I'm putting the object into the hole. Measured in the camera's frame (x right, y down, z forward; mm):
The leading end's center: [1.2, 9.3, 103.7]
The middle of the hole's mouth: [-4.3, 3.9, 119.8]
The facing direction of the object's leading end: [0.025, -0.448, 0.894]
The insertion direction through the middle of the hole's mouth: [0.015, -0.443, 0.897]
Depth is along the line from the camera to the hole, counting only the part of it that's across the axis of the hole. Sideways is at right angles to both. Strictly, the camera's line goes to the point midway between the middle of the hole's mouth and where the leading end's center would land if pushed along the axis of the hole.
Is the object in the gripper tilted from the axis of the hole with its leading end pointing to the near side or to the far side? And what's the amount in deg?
0°
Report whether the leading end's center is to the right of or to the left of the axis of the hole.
right
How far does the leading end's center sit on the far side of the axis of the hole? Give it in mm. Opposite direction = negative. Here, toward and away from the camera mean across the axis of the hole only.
-3
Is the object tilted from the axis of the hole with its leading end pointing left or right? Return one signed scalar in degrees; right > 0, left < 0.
1
